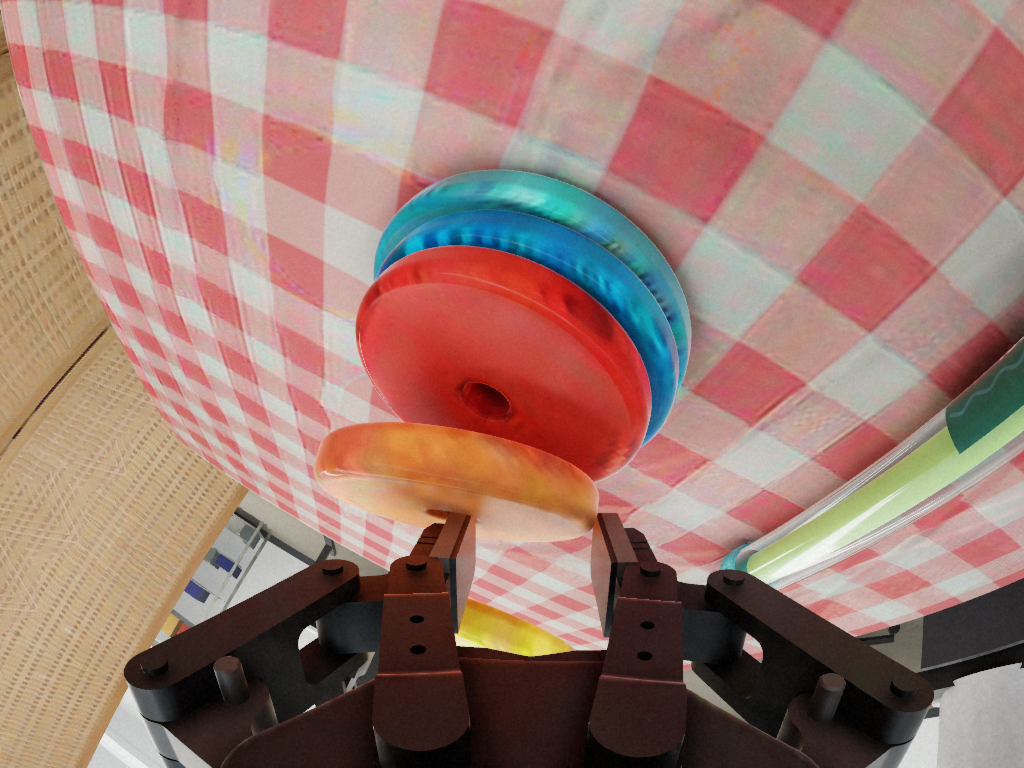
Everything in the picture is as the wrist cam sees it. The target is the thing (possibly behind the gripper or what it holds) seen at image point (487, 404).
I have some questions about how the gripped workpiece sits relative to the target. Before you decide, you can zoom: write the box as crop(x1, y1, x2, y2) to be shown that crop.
crop(180, 120, 760, 700)
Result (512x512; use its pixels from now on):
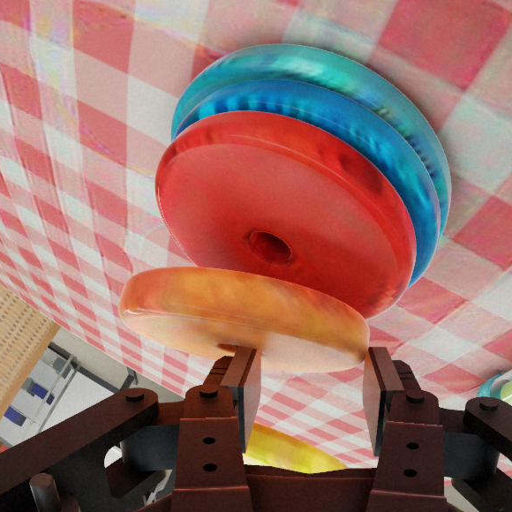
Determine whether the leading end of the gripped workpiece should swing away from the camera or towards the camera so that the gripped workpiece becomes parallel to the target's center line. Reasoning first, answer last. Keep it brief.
If it were straight, the gripped workpiece would be seen about 65° from end-on
It's seen about 75° from end-on
Its tail end leans 75 - 65 = 10° away from the camera, so its leading end points towards the camera
So: away
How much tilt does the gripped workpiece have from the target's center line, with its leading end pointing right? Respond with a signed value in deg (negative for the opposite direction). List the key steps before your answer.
Leading end at (246, 309)
10 mm back along its center line: (241, 336)
If it were straight, that would be at (234, 333)
The difference has a component of 8.2 px right
At about 2.88 px/mm, that's 8.2 / 2.88 = 2.8 mm
Its tail end leans asin(2.8 / 10) = 16° that way, so its leading end points left
So: -16
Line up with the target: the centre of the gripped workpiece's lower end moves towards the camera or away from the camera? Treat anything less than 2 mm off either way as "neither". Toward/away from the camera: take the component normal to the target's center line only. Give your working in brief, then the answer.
Leading end at (246, 309), target at (271, 250)
Gap along the axis ≈ 18.2 mm
Pushed straight on, it lands at (266, 270)
Its miss has a component of 20.0 px away from the camera
Scale that way ≈ 1.45 px/mm
Offset = 20.0 / 1.45 = 13.8 mm
So: towards
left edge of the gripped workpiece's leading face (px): (130, 283)
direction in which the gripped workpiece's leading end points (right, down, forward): [0.14, -0.89, 0.42]
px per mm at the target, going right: 2.9
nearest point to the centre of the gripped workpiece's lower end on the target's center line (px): (250, 291)
